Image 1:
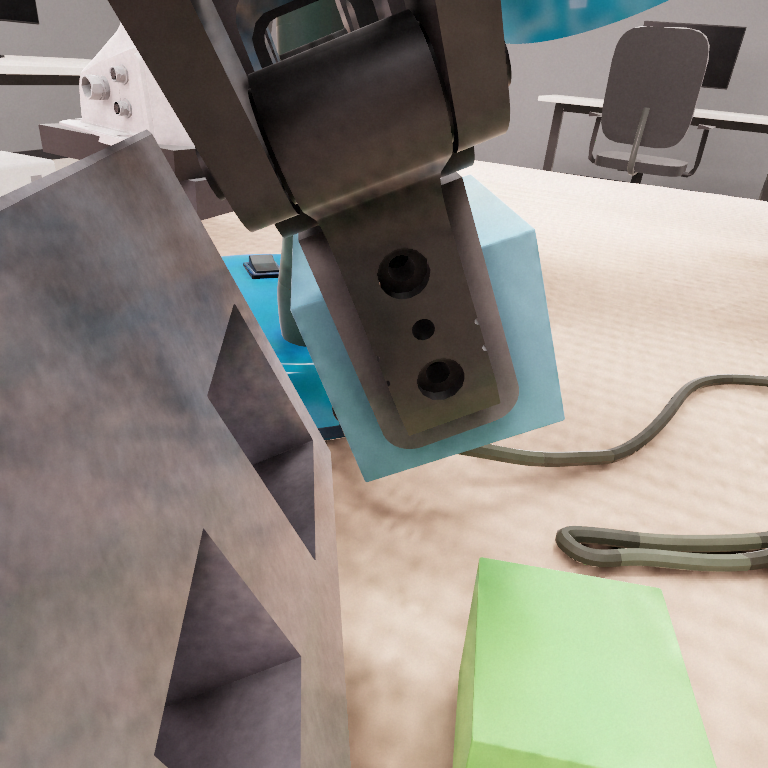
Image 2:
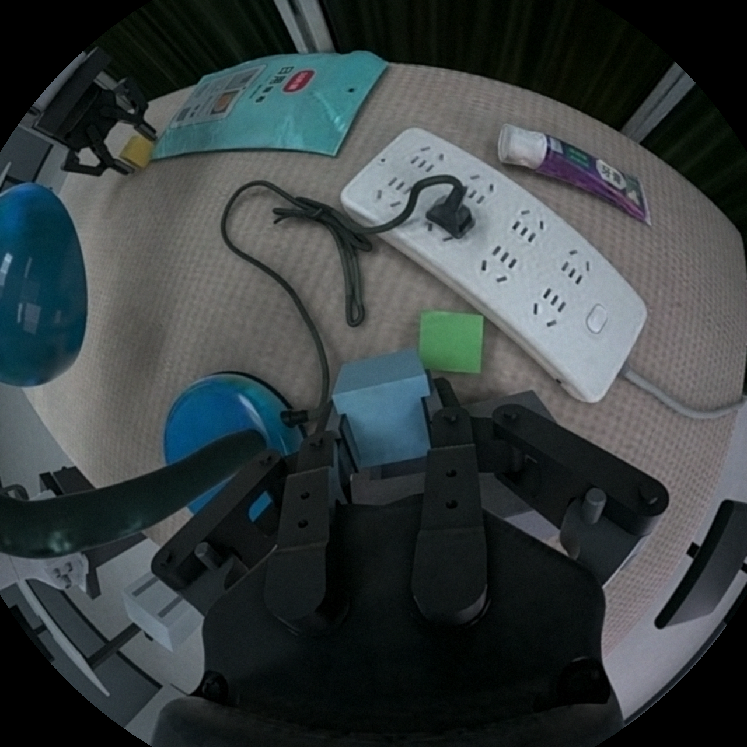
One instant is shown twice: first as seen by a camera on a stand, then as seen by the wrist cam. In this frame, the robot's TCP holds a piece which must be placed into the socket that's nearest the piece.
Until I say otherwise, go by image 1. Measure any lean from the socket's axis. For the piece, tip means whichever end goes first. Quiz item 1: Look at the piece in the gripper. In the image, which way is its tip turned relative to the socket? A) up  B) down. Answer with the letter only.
A
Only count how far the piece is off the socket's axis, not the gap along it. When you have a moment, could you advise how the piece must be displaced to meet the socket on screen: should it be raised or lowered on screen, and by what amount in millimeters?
Lowered, 8.1 mm
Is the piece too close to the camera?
Yes.
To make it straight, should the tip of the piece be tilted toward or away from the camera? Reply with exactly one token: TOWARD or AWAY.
AWAY
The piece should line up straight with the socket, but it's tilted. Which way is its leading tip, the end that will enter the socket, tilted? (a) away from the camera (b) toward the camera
b
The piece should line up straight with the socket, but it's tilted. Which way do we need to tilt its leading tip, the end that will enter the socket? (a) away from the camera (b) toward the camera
a
